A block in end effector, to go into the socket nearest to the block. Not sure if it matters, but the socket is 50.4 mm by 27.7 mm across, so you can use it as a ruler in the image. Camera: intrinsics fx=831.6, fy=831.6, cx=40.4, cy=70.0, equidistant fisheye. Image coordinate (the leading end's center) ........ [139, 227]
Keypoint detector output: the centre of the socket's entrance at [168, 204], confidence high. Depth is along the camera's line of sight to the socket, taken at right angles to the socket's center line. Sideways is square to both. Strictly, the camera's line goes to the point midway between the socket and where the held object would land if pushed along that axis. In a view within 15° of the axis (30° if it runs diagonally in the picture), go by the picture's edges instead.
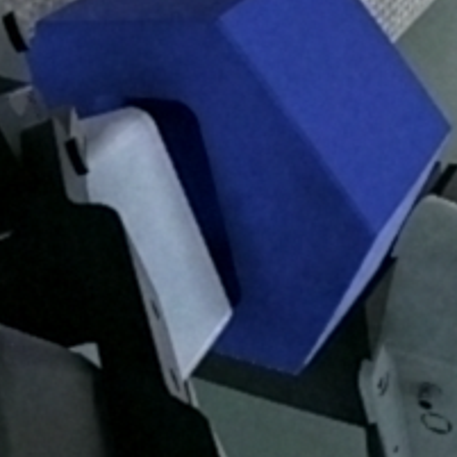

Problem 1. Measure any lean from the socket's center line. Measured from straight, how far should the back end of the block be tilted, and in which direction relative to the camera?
10°, away from the camera
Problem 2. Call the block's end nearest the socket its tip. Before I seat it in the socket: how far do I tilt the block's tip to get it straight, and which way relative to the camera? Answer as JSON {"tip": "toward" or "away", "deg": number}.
{"tip": "toward", "deg": 10}
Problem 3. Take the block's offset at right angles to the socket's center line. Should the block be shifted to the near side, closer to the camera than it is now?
No
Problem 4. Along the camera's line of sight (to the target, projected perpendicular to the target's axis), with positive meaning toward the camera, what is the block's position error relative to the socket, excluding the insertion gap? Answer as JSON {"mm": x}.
{"mm": 2.6}
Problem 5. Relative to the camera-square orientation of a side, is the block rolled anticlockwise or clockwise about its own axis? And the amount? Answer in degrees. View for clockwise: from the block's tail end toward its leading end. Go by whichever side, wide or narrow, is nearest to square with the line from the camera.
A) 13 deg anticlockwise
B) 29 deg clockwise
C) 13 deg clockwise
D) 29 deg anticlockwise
B
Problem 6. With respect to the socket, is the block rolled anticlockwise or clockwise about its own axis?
Anticlockwise
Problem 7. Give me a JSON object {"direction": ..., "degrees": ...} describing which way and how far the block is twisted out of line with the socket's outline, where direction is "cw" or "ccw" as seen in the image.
{"direction": "ccw", "degrees": 11}
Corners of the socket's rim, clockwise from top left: [89, 94], [193, 100], [245, 310], [148, 286]
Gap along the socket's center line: 11.4 mm
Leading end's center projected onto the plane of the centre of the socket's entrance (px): [173, 198]
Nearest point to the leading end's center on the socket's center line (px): [135, 233]
